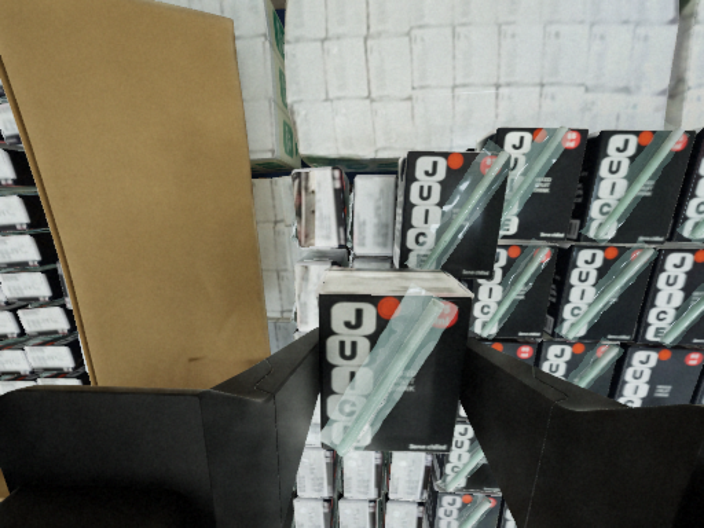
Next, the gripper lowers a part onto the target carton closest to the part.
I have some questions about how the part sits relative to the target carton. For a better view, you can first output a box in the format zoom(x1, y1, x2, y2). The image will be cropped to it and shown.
zoom(280, 210, 500, 430)
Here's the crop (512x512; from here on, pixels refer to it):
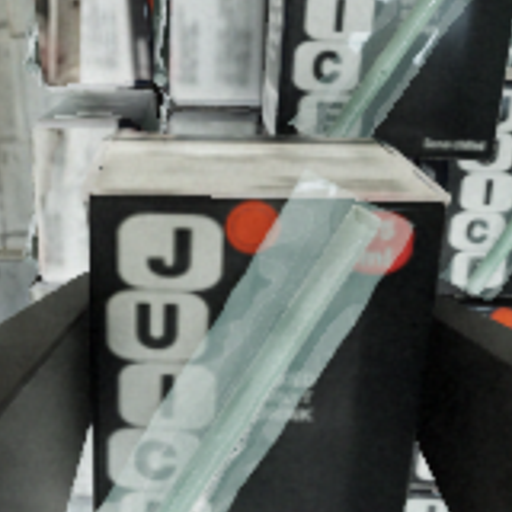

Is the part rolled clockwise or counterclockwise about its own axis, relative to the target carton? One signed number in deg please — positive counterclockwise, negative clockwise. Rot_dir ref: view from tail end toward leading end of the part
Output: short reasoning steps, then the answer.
Across its leading end, its midline runs from (113, 280) to (357, 285)
Matched to the target carton, that would run from (113, 278) to (357, 287)
So it's rolled about 1° counterclockwise
=> 1

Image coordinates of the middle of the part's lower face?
(235, 282)

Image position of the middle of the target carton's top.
(218, 200)

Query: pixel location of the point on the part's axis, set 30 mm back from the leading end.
(254, 385)

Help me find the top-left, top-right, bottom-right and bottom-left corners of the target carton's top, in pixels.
(166, 111), (281, 116), (268, 284), (160, 278)

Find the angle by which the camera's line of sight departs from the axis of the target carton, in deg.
20°

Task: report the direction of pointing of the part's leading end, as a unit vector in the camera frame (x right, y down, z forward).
[0.02, -0.25, 0.97]

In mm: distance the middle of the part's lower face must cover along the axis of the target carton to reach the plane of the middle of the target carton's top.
Can't tell exactly at this size: roughly 43 to 62 mm. A closer look would settle it.

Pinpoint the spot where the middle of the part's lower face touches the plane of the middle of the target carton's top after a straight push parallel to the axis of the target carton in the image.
(224, 189)
